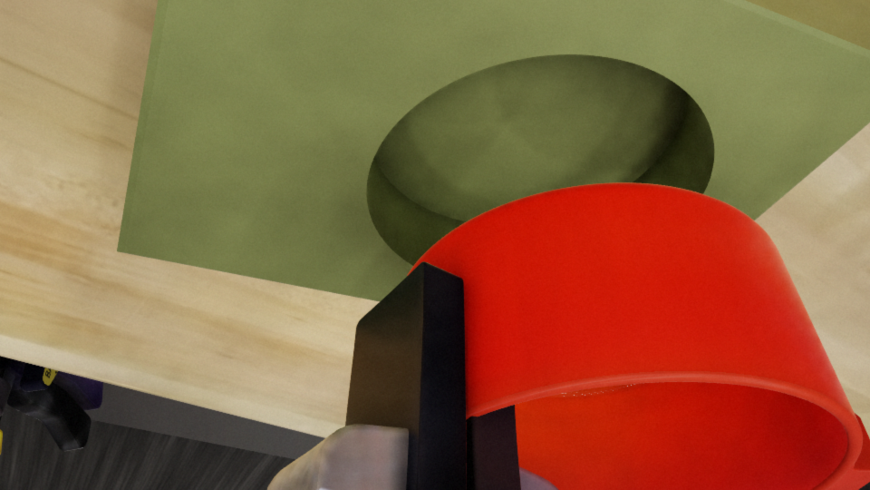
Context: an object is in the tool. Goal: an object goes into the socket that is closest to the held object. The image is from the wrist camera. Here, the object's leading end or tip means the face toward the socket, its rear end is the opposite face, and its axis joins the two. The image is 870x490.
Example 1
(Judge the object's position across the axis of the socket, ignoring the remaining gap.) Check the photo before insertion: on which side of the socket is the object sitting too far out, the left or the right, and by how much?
The right, 4.1 mm
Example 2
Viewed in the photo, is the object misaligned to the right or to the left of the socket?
Right
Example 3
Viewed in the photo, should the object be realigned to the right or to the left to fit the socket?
Left
